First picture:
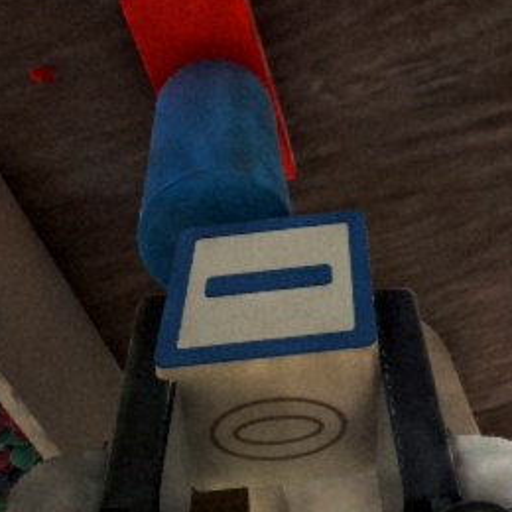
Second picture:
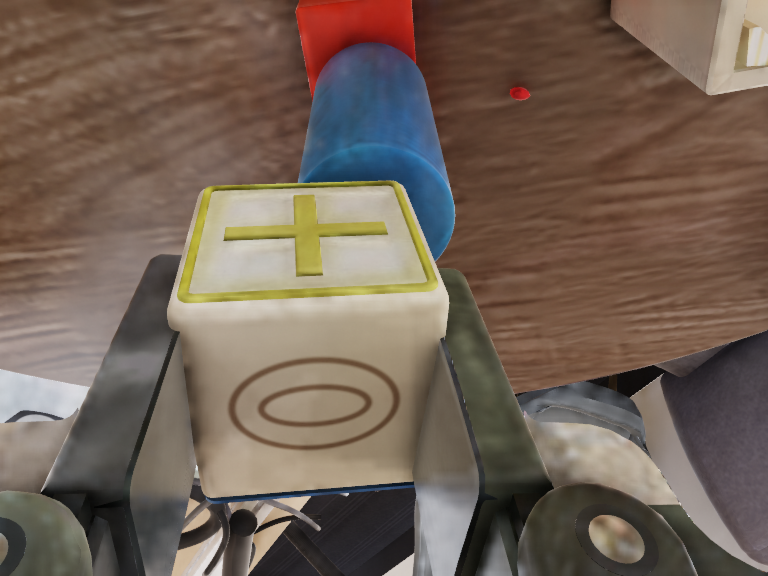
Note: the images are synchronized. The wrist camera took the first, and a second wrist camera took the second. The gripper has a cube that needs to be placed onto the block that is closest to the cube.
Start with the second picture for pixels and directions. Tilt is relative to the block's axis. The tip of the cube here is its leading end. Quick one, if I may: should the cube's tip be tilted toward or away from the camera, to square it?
Toward

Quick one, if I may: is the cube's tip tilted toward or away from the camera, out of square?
Away

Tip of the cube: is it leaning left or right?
Left.

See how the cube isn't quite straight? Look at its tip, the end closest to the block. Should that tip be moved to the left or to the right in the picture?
Right

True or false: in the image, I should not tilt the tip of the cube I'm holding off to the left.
True

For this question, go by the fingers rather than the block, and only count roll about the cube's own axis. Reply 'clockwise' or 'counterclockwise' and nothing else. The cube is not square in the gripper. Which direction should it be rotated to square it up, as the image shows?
clockwise

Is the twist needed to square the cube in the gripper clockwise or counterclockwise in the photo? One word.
clockwise

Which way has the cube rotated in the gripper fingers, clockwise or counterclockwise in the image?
Counterclockwise

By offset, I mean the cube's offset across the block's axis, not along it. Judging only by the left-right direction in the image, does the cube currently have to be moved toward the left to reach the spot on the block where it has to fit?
No

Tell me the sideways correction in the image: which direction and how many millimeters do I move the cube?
Right, 10.9 mm

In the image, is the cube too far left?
Yes
